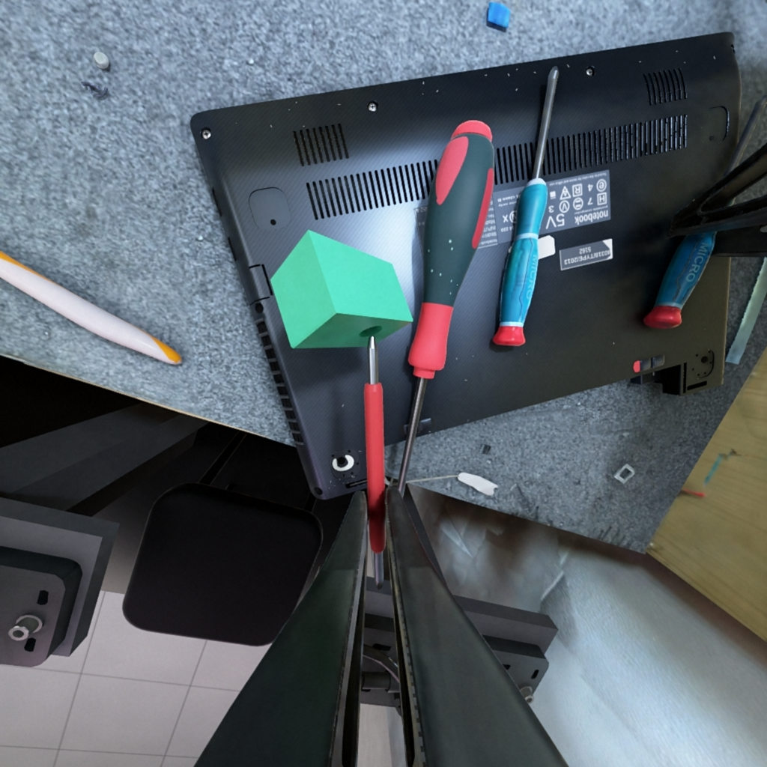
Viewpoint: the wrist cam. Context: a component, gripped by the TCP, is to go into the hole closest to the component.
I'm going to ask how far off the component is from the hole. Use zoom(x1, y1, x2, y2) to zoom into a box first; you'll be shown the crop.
zoom(330, 310, 450, 430)
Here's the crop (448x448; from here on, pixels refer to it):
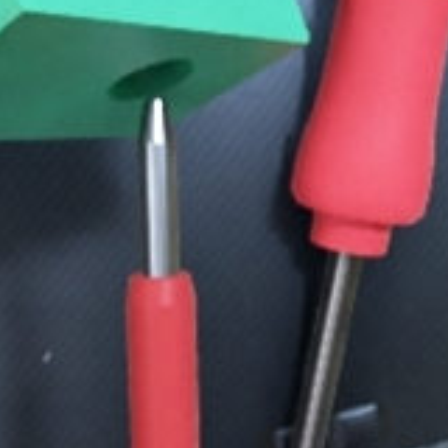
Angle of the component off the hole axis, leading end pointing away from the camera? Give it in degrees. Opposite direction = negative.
-16
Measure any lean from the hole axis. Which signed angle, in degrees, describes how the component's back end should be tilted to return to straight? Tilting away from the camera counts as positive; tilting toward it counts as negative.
-16°
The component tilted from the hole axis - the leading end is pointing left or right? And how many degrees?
right, 18°
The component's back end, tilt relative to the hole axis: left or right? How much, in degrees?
left, 18°
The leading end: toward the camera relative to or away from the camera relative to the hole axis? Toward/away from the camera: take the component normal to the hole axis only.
away
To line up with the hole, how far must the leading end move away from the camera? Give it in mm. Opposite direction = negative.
-3
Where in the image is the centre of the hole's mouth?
[151, 80]
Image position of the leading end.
[154, 98]
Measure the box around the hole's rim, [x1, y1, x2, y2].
[106, 58, 195, 100]
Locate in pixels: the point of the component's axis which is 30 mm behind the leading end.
[164, 409]
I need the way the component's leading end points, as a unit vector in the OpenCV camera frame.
[-0.02, -0.99, -0.17]
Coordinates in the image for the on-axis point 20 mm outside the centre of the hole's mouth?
[224, 291]
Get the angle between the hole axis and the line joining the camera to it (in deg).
72°
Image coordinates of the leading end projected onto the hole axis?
[153, 87]
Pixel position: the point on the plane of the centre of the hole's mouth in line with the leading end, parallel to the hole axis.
[152, 92]
